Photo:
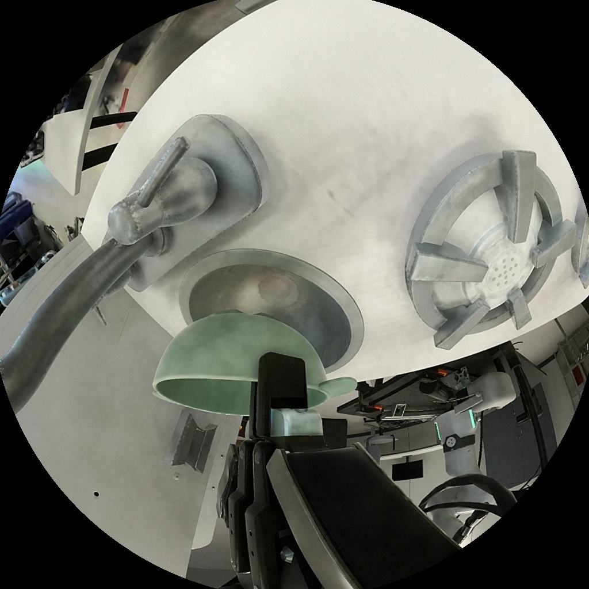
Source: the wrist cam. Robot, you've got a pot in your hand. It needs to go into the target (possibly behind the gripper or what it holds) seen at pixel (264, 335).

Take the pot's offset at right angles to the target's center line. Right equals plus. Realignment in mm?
15.6 mm
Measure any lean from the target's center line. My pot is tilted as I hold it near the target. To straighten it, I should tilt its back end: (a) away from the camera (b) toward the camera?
b
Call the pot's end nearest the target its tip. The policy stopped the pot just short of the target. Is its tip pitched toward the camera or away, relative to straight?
Its tip is pitched toward the camera.
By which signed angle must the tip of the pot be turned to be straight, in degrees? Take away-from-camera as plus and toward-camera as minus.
+3°
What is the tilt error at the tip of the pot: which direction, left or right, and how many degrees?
Left, 14°
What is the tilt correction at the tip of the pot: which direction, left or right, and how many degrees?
Right, 14°
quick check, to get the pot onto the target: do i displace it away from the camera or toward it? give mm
away from the camera, 5.6 mm
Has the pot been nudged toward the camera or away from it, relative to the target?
Toward it
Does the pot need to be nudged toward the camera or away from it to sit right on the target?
Away from it
